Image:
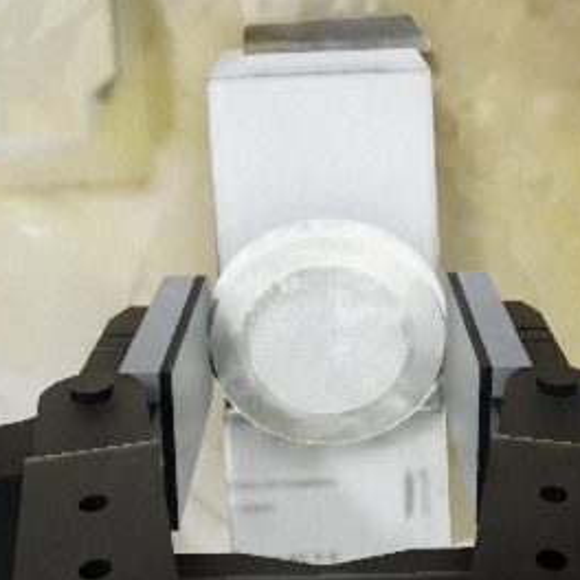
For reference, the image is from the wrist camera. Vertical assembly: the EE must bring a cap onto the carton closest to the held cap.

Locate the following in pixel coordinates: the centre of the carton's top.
[329, 252]
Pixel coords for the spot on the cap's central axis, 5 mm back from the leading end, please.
[328, 343]
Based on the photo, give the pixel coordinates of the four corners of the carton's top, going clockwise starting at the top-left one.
[200, 76], [441, 66], [445, 409], [225, 422]
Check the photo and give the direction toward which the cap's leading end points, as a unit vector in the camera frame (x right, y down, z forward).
[-0.03, -0.31, 0.95]
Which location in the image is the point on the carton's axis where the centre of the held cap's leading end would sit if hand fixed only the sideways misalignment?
[330, 269]
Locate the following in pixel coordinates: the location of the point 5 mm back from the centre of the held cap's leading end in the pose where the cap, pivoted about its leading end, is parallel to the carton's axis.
[329, 340]
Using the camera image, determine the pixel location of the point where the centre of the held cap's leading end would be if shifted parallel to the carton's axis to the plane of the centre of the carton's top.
[326, 308]
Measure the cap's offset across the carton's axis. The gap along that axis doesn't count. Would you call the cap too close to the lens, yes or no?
No
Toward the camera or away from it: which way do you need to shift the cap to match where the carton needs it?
Toward
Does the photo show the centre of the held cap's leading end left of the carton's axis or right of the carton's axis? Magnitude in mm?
Left, 1 mm
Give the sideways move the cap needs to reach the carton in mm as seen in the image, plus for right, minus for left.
+1 mm
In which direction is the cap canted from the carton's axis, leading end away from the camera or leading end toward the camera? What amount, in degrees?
Toward, 5 degrees
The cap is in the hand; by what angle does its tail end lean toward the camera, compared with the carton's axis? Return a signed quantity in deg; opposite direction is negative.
-5
